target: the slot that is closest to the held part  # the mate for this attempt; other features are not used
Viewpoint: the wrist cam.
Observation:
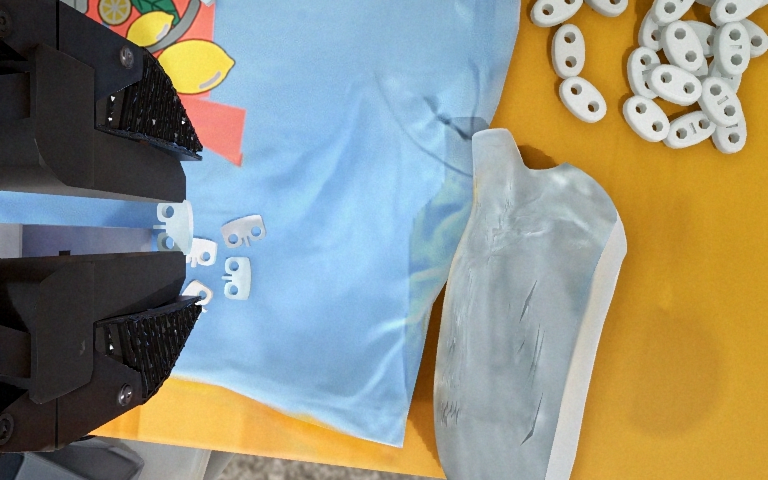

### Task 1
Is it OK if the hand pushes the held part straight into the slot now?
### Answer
No. Swing the held part's rear end 5.6 deg to the far side, pivoting on its leading end. Move the held part 19 mm toward the bottom of the picture and 9 mm to the near side. Then slide it straight in.
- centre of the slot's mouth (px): [64, 284]
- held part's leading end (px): [155, 226]
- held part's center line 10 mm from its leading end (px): [184, 227]
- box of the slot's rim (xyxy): [57, 250, 70, 319]
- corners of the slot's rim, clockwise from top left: [58, 250], [70, 250], [69, 317], [57, 319]
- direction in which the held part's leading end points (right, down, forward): [-0.99, -0.01, 0.11]
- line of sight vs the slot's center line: 61.2 deg
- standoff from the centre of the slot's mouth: 25 mm
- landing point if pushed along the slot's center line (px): [80, 225]
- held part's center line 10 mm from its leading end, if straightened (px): [185, 227]
